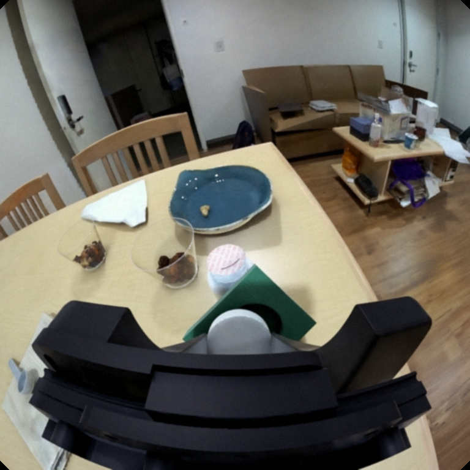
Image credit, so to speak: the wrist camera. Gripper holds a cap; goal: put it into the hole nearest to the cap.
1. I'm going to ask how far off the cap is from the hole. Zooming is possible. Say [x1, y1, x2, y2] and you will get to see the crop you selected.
[180, 250, 320, 390]
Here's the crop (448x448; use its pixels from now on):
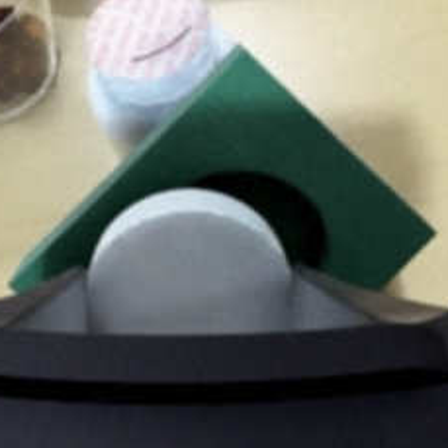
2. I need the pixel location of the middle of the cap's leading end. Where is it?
(188, 281)
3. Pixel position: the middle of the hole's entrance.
(236, 261)
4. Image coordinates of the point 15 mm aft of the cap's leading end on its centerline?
(189, 307)
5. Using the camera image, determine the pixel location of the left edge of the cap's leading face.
(91, 286)
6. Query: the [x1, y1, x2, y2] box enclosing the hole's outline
[140, 170, 331, 343]
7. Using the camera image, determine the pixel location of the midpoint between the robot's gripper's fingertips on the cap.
(185, 282)
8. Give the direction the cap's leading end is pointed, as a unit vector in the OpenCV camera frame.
[0.00, 0.09, 1.00]
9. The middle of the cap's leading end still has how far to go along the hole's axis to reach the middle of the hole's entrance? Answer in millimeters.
11.3 mm
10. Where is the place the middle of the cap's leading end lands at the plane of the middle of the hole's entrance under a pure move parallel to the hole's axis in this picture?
(189, 263)
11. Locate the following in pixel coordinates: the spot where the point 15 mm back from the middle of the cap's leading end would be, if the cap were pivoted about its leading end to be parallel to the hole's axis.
(188, 310)
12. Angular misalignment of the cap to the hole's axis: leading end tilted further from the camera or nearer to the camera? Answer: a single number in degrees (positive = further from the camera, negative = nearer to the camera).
2.9
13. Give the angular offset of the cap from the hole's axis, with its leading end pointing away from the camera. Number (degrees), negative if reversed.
2.9
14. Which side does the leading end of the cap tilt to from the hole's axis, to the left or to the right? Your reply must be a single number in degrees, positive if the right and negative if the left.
-1.3
